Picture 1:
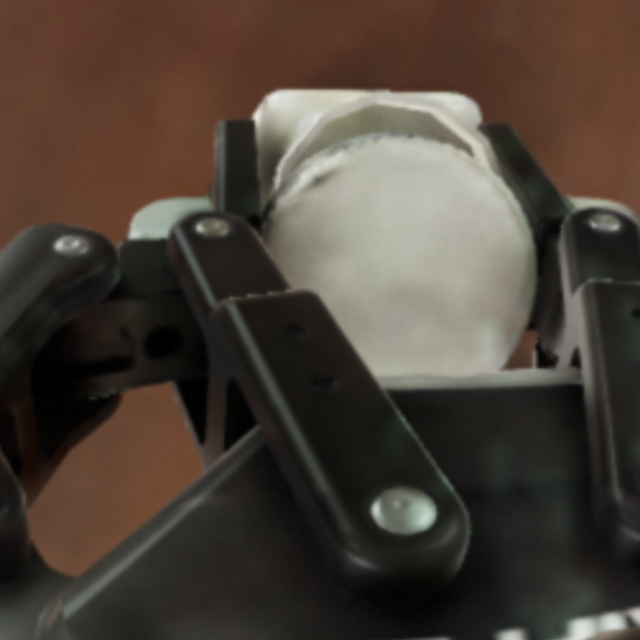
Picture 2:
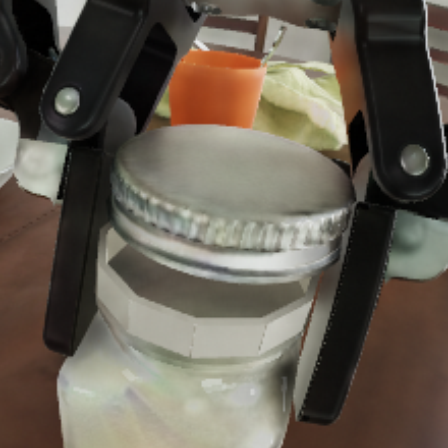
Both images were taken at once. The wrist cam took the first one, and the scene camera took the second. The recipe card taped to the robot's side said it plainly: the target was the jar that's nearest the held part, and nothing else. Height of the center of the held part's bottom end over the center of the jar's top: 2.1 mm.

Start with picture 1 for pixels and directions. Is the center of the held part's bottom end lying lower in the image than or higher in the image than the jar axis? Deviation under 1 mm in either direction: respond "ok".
lower
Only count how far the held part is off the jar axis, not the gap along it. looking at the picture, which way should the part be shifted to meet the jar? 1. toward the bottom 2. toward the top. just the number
2
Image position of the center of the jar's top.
(393, 213)
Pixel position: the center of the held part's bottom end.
(389, 274)
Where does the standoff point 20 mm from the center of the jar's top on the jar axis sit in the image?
(421, 219)
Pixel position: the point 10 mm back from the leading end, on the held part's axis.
(401, 283)
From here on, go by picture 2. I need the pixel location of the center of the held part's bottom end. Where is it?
(228, 212)
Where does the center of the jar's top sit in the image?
(211, 247)
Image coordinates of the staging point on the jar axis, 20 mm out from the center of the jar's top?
(226, 134)
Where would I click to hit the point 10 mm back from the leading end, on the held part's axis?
(236, 161)
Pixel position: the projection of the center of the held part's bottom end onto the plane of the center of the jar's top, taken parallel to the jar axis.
(227, 222)
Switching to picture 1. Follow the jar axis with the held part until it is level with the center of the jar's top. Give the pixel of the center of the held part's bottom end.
(386, 273)
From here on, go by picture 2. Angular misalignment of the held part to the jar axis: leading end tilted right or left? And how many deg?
1° left
